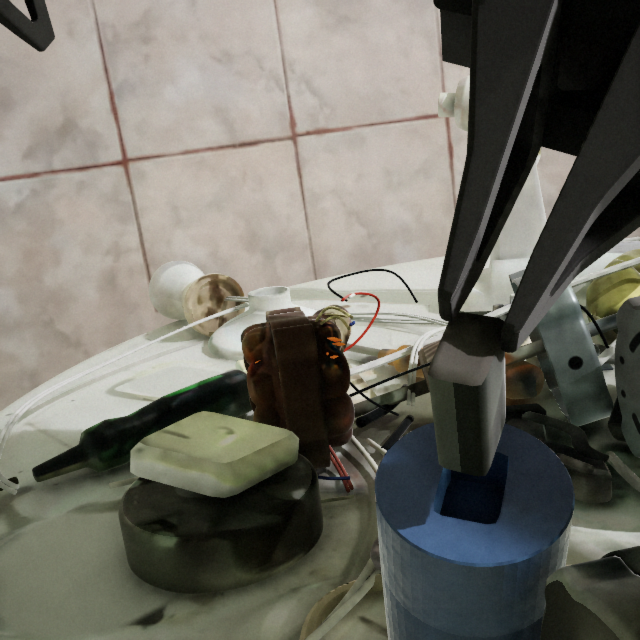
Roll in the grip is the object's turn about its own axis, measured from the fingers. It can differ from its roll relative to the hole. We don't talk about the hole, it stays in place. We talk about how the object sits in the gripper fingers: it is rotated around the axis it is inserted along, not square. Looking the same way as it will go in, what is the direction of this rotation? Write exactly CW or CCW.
CCW

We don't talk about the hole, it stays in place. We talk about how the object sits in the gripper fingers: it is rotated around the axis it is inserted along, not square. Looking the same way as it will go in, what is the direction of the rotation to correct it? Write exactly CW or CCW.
CW

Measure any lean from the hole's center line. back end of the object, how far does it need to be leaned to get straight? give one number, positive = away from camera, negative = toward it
+9°

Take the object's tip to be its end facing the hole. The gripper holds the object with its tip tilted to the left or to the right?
The tip is tilted to the right.

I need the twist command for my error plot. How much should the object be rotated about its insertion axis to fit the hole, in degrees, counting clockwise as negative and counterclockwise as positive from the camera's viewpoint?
6°
